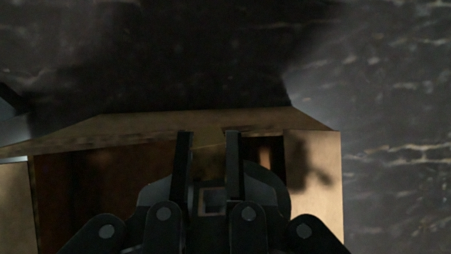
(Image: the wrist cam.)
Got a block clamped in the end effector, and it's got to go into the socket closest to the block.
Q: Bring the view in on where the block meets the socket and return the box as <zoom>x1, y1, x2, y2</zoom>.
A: <zoom>150, 130, 260, 240</zoom>
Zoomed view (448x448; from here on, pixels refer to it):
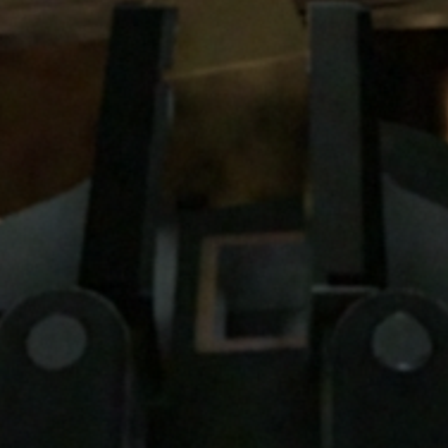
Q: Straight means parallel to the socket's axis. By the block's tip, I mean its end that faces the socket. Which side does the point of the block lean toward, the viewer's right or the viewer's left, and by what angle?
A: The viewer's left, 6°
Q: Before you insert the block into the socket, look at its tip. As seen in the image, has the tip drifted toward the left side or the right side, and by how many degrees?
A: The left side, 6 degrees
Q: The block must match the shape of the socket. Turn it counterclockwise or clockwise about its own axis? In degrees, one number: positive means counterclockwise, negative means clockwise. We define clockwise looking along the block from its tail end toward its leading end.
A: -14
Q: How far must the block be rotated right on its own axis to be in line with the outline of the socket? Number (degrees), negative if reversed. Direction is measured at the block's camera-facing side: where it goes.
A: -14
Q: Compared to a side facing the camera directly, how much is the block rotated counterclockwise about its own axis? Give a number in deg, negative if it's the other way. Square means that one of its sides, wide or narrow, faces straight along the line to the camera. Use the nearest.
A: 14
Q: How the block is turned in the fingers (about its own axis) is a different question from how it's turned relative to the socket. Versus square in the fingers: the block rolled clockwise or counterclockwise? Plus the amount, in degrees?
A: Counterclockwise, 14 degrees
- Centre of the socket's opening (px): [291, 286]
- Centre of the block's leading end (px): [229, 162]
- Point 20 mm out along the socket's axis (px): [280, 164]
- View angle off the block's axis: 49 degrees
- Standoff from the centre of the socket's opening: 20.6 mm
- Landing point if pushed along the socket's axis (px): [244, 288]
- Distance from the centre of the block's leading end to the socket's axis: 5.9 mm
